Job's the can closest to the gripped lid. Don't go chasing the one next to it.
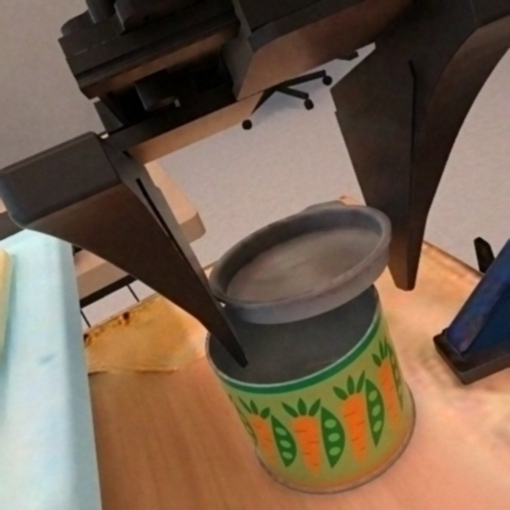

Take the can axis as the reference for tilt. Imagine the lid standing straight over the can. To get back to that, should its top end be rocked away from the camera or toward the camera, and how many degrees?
Toward the camera, 6 degrees.

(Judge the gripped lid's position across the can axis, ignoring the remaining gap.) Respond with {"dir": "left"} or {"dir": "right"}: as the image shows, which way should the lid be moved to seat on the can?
{"dir": "left"}

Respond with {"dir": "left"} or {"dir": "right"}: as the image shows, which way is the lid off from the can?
{"dir": "right"}

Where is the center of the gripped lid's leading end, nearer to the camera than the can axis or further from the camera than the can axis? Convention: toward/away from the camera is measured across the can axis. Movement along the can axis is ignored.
further

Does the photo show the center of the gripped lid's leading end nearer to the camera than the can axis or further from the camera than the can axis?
further

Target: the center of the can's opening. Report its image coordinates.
(289, 317)

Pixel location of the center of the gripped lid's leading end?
(305, 272)

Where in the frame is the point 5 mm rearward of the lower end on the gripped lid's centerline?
(300, 260)

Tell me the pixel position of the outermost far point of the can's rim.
(273, 274)

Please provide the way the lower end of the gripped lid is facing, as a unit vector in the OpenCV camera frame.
[0.35, 0.85, 0.39]

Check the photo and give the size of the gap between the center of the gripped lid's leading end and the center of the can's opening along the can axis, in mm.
11.0 mm

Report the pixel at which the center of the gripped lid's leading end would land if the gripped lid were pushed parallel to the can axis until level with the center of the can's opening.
(314, 296)

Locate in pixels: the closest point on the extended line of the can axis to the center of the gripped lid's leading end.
(279, 293)

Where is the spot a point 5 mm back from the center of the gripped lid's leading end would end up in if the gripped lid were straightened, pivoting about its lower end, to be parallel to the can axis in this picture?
(300, 261)
